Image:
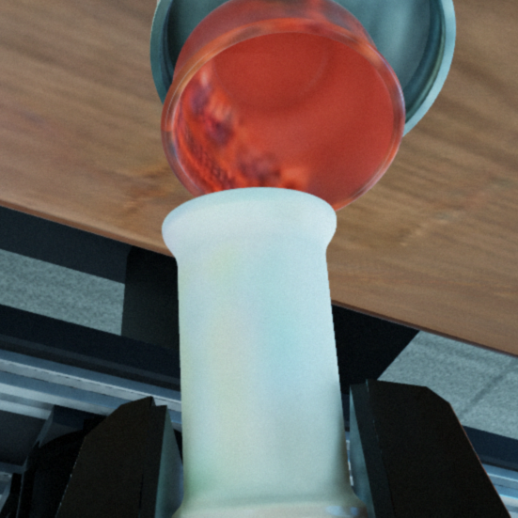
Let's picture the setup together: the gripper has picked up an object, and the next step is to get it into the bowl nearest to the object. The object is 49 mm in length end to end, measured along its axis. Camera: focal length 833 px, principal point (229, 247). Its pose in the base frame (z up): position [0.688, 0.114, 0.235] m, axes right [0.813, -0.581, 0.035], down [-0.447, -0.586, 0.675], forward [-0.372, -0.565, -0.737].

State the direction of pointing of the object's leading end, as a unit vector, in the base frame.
[0.23, 0.37, -0.90]
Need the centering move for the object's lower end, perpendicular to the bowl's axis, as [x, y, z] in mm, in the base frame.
[6.5, -4.6, 0.0]
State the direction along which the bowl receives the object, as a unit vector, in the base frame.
[0.00, 0.00, -1.00]
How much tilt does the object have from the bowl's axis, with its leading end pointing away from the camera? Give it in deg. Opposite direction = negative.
-26
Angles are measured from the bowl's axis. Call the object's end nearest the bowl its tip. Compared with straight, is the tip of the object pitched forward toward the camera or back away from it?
The tip is pitched forward toward the camera.
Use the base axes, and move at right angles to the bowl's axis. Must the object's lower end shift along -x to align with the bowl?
no
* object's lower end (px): (248, 224)
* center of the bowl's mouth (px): (283, 134)
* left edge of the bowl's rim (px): (173, 147)
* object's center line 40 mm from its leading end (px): (265, 466)
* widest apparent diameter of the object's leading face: 174 px
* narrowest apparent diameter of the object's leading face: 68 px
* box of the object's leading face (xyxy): [161, 186, 335, 255]
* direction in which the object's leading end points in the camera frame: [-0.05, -0.93, 0.37]
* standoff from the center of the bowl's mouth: 26.1 mm
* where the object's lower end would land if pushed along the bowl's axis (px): (241, 135)
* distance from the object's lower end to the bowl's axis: 8.0 mm
